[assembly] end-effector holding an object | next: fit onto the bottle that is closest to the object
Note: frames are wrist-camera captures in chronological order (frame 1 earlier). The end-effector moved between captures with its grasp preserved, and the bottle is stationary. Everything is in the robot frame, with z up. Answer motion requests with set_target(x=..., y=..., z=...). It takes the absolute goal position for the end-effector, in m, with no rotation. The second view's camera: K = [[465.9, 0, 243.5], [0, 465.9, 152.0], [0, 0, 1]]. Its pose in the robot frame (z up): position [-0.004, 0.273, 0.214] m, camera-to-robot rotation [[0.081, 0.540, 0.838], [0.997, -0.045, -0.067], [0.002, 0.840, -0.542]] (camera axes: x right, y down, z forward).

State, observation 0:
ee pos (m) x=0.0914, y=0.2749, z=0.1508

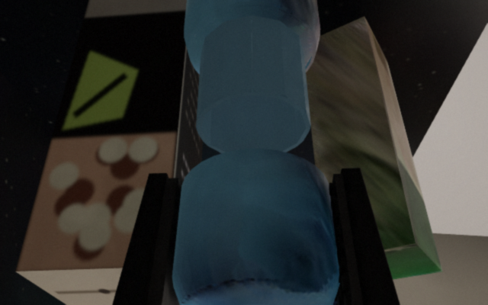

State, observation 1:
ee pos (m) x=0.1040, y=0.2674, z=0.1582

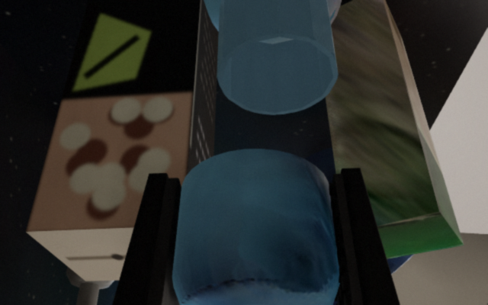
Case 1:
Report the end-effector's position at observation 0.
x=0.0914, y=0.2749, z=0.1508
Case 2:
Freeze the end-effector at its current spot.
set_target(x=0.1040, y=0.2674, z=0.1582)
